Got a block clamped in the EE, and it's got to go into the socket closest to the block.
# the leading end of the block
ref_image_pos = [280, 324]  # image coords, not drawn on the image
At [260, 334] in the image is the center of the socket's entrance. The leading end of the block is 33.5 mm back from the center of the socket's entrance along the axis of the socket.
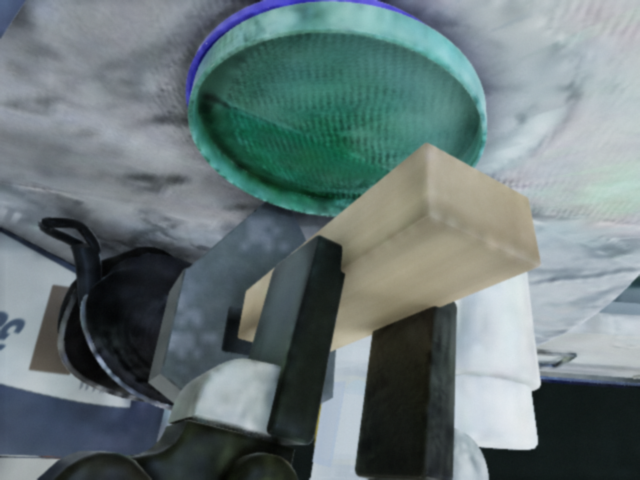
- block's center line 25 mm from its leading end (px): [324, 299]
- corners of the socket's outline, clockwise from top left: [229, 305], [296, 319], [292, 362], [221, 350]
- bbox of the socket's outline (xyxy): [221, 305, 296, 362]
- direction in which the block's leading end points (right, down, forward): [-0.51, 0.41, 0.76]
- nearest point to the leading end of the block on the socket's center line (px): [297, 315]
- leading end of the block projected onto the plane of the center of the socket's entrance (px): [246, 342]
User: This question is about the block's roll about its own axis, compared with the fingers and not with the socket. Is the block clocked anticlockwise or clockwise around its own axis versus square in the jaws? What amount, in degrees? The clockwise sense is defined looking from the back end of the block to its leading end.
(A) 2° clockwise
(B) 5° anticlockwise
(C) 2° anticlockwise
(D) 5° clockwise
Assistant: B
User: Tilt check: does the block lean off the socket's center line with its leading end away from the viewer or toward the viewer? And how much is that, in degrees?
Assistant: toward, 6°
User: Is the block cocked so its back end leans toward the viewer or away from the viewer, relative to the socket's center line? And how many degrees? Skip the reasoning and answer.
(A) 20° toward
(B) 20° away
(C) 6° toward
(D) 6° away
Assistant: D
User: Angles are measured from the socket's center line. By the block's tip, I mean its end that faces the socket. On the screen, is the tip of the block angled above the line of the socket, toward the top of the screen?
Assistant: No
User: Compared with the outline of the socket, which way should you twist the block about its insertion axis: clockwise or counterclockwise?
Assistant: Twist it counterclockwise.
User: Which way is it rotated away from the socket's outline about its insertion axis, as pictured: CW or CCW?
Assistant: CW
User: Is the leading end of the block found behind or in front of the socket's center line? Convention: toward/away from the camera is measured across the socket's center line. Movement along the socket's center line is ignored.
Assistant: in front
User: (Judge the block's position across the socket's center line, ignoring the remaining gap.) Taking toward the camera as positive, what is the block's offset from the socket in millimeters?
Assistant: 6.3 mm
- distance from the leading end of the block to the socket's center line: 6.3 mm
